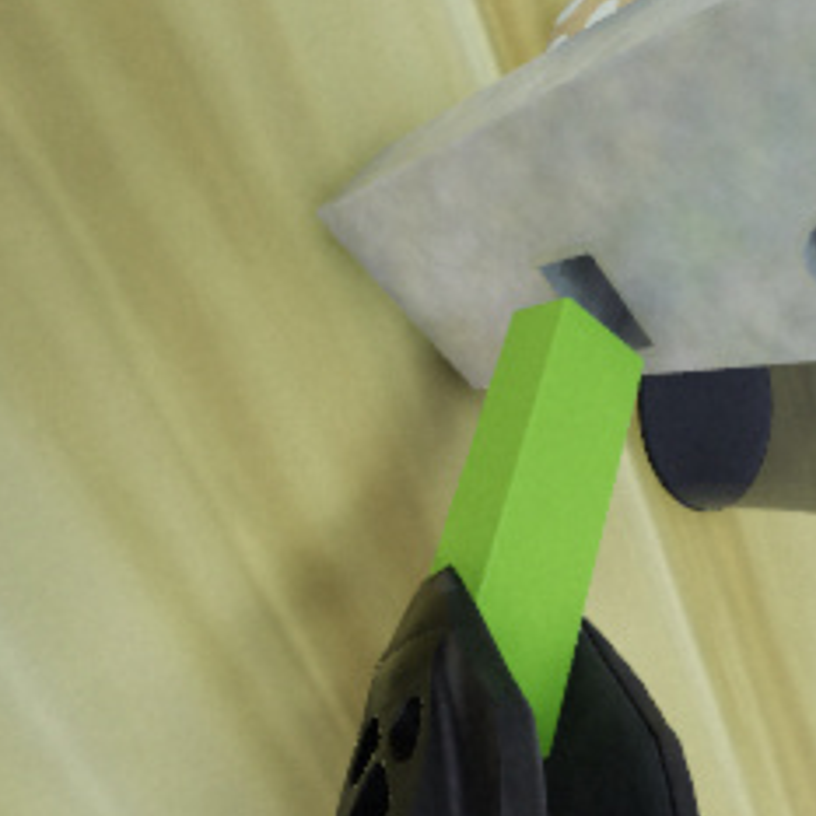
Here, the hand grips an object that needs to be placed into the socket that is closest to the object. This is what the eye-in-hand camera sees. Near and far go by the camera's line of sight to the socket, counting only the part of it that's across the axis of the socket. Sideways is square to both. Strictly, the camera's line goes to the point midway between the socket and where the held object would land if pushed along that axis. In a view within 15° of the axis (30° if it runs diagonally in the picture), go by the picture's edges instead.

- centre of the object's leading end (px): [580, 334]
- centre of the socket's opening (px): [596, 307]
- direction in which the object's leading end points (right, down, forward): [0.24, -0.91, 0.35]
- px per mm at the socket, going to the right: 5.0
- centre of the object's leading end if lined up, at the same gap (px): [571, 343]
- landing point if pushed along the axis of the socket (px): [606, 297]
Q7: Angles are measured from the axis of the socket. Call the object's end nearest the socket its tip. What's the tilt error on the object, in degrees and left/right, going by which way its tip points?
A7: 17° left
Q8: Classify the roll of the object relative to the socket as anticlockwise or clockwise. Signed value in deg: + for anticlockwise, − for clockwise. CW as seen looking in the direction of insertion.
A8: -1
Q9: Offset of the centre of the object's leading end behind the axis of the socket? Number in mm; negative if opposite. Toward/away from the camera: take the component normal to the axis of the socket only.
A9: -4.5
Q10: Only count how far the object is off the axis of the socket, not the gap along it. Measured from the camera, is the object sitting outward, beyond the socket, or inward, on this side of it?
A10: Inward
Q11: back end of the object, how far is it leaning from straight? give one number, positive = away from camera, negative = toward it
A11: +5°
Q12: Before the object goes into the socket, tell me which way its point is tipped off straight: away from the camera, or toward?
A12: Toward
